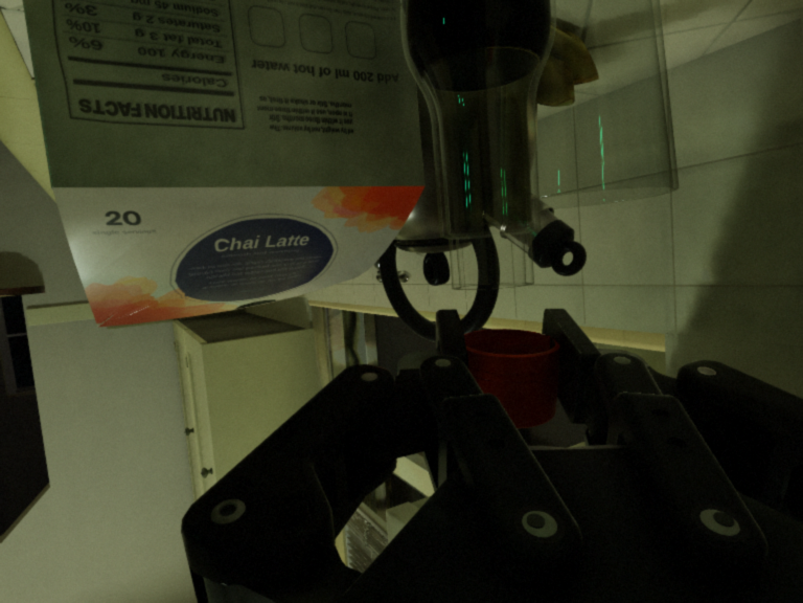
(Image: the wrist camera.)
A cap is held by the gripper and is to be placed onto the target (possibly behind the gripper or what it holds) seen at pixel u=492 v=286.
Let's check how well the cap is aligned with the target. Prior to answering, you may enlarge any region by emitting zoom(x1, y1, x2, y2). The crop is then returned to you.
zoom(380, 240, 570, 430)
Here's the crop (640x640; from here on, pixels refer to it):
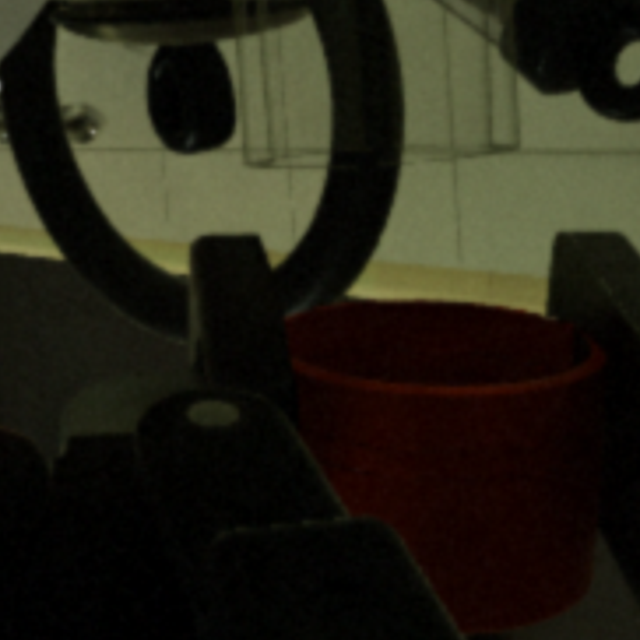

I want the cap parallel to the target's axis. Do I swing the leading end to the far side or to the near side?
Far side

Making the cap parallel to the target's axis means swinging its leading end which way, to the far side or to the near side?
Far side

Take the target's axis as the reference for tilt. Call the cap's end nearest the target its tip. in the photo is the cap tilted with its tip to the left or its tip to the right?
right

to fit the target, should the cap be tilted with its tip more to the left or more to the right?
left

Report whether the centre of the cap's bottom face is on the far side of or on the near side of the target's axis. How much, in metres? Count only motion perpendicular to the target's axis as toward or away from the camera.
Can't tell exactly from this view: probably between 0.0140 m to the near side and 0.0070 m to the far side. A closer look or another angle would help.
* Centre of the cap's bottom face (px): (430, 339)
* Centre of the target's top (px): (380, 155)
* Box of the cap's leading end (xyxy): [261, 298, 606, 390]
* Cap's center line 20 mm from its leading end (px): (425, 540)
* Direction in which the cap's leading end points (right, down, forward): [-0.02, -0.98, -0.19]
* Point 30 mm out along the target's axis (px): (399, 462)
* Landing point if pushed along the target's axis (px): (419, 156)
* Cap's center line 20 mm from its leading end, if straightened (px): (442, 548)
